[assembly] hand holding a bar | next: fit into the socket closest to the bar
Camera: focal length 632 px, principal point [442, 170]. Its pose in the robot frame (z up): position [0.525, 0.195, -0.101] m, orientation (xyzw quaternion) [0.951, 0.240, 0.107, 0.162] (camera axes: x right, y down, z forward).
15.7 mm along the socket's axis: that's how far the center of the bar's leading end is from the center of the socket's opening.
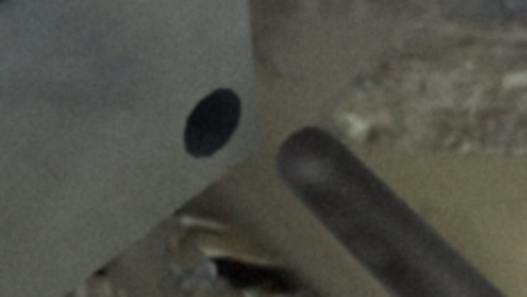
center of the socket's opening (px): [213, 123]
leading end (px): [292, 144]
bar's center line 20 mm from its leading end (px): [367, 215]
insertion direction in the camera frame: [-0.86, -0.42, 0.29]
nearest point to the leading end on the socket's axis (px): [282, 159]
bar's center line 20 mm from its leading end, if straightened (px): [388, 193]
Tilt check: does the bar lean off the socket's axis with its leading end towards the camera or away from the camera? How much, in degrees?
5.6 deg away
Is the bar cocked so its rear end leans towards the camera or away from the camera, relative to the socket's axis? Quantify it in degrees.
5.6 deg towards
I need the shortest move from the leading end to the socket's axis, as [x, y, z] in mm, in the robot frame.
[-0.5, -2.7, 1.6]
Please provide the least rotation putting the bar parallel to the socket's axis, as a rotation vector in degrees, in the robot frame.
[-7, 9, 9]
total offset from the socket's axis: 3.2 mm
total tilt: 14.8 deg
